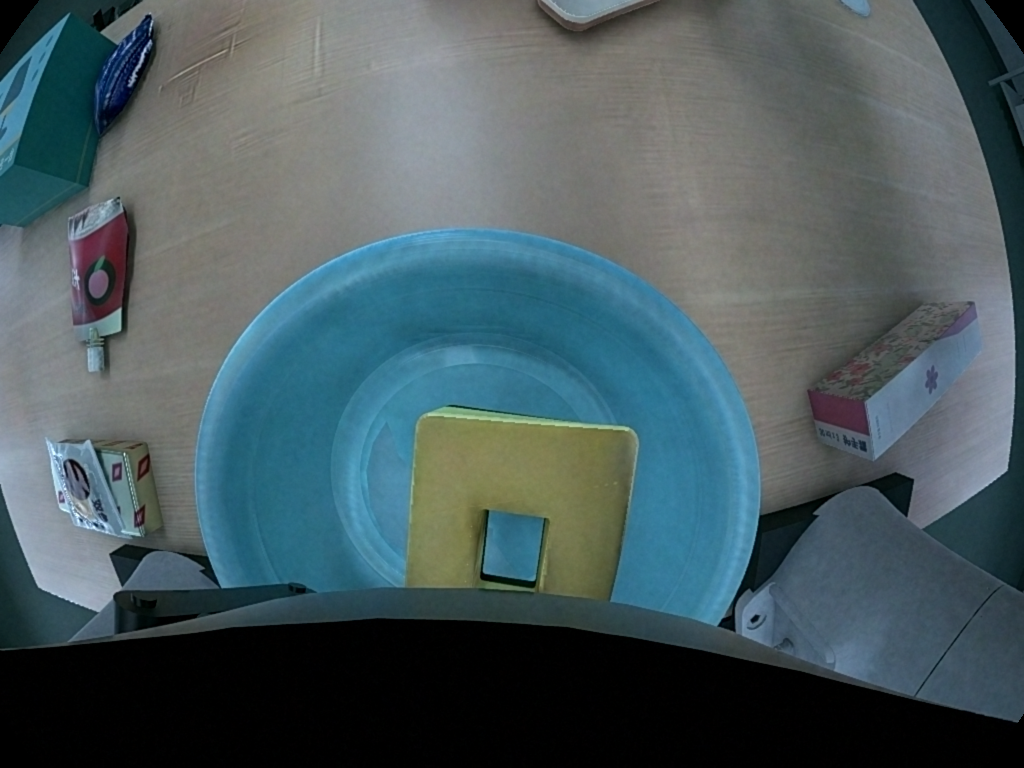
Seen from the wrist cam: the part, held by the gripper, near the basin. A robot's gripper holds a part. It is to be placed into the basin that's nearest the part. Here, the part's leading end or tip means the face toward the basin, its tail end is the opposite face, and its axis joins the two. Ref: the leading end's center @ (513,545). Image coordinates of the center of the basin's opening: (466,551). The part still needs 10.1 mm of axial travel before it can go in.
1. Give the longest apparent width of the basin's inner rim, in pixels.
485
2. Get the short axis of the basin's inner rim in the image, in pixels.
437
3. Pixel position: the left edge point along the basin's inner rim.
(235,516)
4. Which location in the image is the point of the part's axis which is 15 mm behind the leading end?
(510,561)
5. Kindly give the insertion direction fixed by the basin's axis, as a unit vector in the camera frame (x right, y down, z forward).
[-0.02, -0.11, 0.99]
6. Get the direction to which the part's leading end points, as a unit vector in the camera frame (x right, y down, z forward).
[0.08, 0.01, 1.00]
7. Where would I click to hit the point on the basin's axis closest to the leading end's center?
(464,563)
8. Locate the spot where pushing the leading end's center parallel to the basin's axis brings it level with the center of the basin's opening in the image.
(513,533)
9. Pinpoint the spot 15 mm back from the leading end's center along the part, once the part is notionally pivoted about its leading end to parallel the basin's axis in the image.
(515,565)
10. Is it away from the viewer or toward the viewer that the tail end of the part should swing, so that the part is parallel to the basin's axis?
Away
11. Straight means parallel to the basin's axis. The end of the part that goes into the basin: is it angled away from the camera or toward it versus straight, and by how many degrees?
Away from the camera, 6°
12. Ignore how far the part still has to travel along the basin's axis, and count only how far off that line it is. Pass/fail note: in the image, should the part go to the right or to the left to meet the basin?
To the left
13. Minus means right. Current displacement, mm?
-18.0 mm
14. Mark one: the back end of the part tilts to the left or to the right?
left
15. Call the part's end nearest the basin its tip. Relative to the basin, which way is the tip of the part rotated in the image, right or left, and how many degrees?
Right, 6 degrees
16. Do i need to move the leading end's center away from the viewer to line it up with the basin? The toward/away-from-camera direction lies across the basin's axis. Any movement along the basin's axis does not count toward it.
Yes
